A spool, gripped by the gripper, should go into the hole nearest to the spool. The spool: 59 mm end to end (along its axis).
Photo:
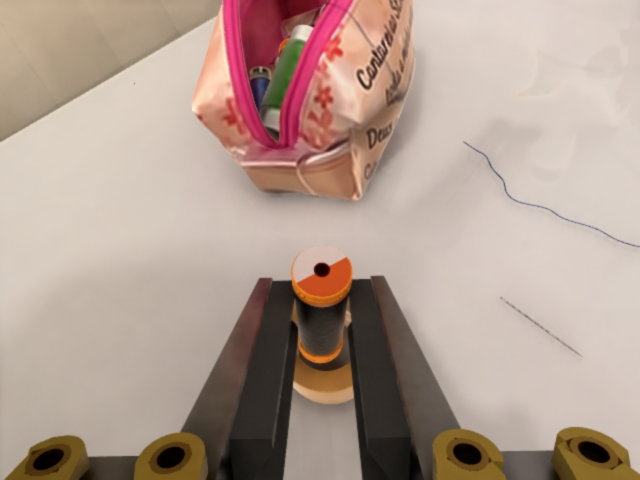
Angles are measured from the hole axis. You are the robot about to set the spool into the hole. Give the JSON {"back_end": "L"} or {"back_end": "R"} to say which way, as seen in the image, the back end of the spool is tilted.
{"back_end": "R"}

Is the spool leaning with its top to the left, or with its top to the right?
Top to the right

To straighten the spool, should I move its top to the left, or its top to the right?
Top to the left

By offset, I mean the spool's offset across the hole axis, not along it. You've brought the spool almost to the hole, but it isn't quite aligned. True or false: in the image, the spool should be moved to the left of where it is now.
False

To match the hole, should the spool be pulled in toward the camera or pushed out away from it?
Pushed out

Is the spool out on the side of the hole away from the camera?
No
